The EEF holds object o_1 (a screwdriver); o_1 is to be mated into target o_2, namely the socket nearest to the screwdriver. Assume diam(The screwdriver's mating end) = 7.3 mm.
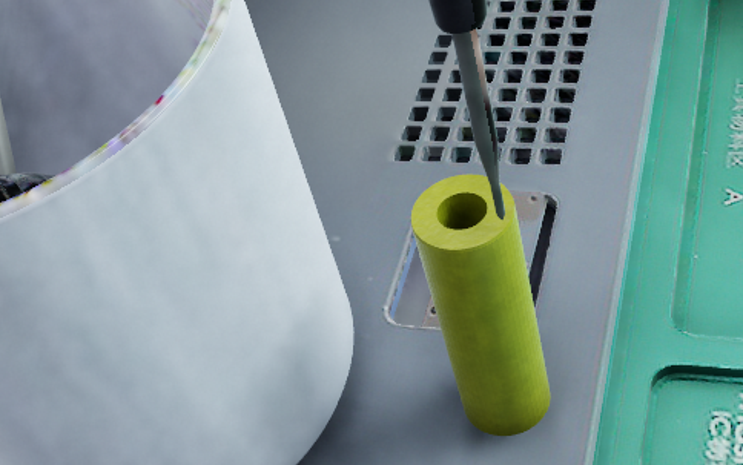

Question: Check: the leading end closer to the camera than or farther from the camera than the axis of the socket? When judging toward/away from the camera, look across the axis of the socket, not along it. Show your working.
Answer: Leading end at (502, 219), socket at (461, 210)
Gap along the axis ≈ 0.9 mm
Pushed straight in, it lands at (502, 223)
Its miss has a component of 20.9 px closer to the camera
Scale that way ≈ 4.66 px/mm
Offset = 20.9 / 4.66 = 4.5 mm
Answer: closer
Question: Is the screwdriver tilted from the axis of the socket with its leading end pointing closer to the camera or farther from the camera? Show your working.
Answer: If it were straight, the screwdriver would be seen about 44° from end-on
It's seen about 51° from end-on
Its back end leans 51 - 44 = 7° farther from the camera, so its leading end points closer to the camera
Answer: closer
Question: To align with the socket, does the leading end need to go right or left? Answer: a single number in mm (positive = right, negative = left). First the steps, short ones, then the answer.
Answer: Leading end at (502, 219), socket at (461, 210)
Gap along the axis ≈ 0.9 mm
Pushed straight in, it lands at (502, 223)
Its miss has a component of 37.3 px right
Scale that way ≈ 6.54 px/mm
Offset = 37.3 / 6.54 = 5.7 mm
Answer: -5.7
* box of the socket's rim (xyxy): [436, 192, 487, 229]
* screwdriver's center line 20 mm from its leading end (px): (480, 110)
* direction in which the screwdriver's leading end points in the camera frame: [0.22, 0.75, 0.62]
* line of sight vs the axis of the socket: 45 degrees
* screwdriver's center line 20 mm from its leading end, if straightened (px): (482, 121)
